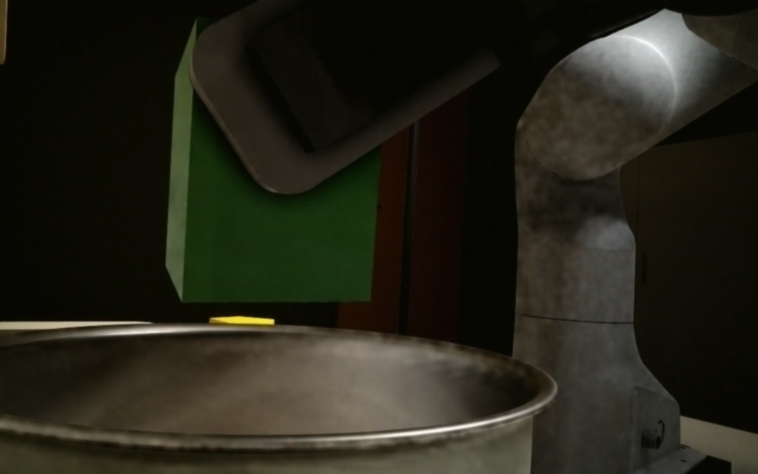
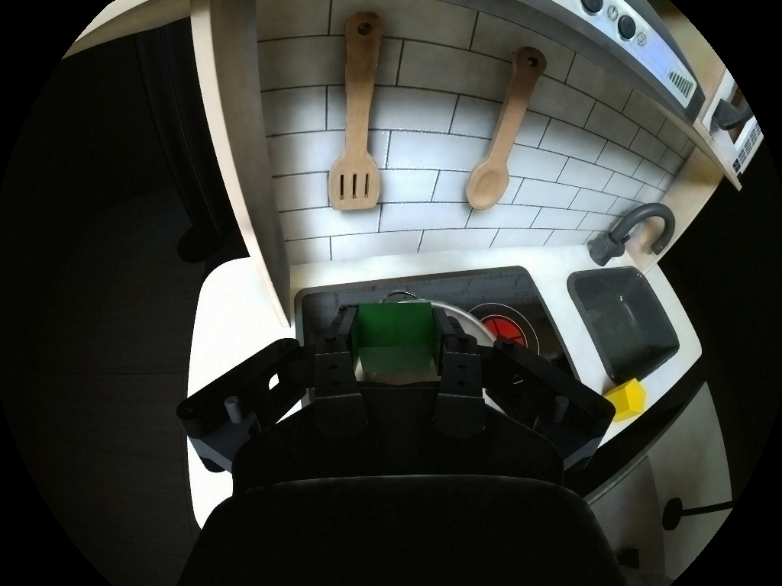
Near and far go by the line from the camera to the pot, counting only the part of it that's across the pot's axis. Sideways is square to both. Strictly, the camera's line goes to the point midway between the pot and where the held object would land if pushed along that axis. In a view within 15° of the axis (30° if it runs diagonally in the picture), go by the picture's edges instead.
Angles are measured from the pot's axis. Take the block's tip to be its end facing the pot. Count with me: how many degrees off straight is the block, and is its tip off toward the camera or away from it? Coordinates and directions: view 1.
6 degrees, away from the camera.
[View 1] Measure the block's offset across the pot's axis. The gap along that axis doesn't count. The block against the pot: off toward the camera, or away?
toward the camera
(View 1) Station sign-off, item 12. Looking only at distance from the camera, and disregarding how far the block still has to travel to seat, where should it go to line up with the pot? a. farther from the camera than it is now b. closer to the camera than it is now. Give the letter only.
a
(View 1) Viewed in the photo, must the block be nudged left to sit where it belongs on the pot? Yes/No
No
